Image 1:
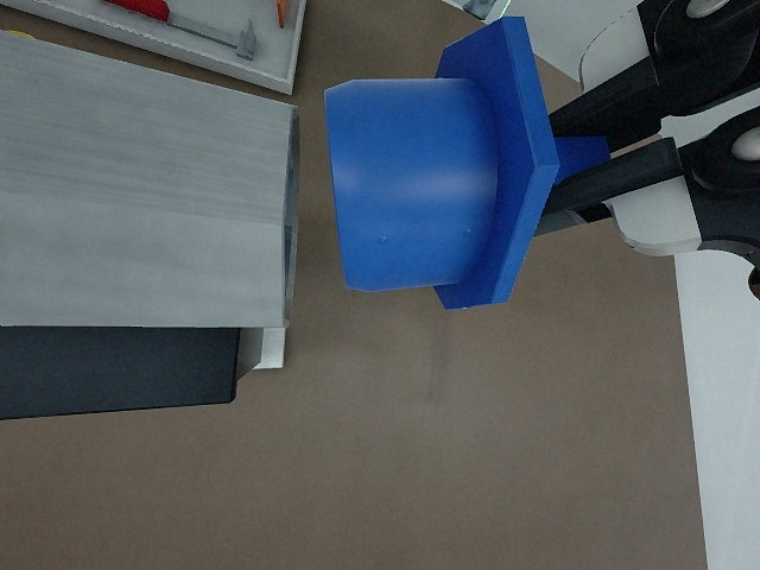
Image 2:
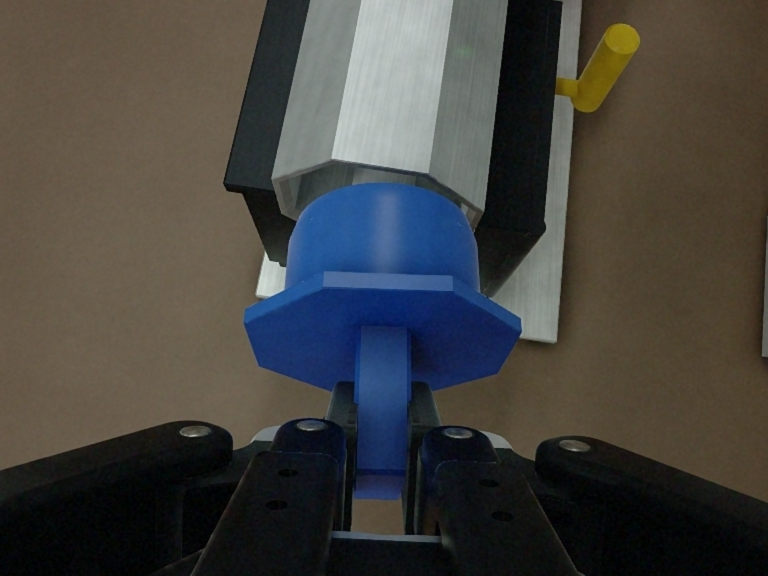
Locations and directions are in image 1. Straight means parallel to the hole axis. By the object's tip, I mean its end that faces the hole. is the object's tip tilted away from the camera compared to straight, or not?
yes
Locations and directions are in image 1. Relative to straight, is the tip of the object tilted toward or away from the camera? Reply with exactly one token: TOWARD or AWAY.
AWAY
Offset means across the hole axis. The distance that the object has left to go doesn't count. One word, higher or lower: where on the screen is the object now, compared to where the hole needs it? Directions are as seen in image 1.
higher
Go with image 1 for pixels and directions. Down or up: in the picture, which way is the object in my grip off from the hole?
up
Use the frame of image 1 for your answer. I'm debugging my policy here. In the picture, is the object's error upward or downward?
Upward
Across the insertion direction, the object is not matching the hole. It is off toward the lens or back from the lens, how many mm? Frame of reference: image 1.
Toward the lens, 9.8 mm.
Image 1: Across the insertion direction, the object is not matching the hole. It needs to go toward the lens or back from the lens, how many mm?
Back from the lens, 9.8 mm.
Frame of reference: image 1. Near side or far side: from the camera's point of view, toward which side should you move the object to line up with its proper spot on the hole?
Far side
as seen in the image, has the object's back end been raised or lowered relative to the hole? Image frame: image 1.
it's been raised.
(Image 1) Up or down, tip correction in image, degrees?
Up 12°
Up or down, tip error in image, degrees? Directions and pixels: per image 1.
Down 12°
